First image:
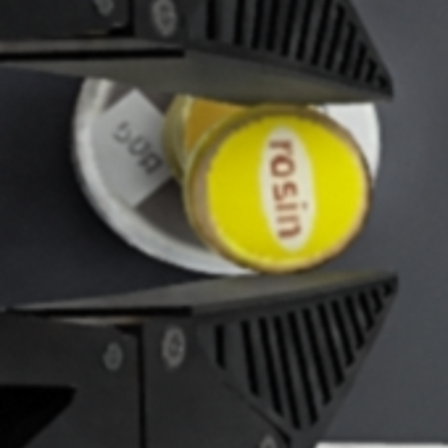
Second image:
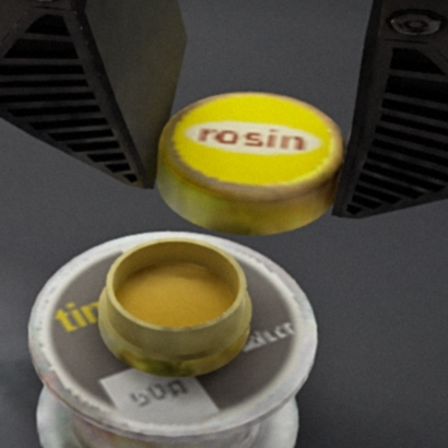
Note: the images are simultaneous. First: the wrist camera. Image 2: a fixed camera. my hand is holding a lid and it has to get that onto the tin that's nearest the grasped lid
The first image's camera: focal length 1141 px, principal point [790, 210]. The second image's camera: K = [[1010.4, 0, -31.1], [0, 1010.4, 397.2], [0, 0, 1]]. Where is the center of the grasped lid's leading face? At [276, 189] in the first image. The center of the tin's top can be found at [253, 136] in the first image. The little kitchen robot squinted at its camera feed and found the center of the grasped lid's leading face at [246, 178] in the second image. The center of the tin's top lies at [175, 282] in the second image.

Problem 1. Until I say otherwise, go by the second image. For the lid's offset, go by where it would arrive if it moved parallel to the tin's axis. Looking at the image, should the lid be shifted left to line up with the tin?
Yes

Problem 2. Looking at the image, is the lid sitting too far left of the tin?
No

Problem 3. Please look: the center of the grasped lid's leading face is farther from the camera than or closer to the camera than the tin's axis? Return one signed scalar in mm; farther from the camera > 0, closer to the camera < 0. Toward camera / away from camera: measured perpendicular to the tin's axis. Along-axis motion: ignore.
-2.9
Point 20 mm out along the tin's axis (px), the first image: [273, 129]
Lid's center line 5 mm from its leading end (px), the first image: [282, 189]
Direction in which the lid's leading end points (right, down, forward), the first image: [-0.58, 0.00, 0.81]
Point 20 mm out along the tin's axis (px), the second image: [180, 200]
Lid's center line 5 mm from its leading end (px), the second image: [249, 153]
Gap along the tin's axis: 27.4 mm
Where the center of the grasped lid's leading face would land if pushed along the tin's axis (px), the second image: [232, 295]
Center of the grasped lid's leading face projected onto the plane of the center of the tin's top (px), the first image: [248, 193]

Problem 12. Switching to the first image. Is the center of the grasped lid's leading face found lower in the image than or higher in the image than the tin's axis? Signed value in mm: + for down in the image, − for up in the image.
+11.3
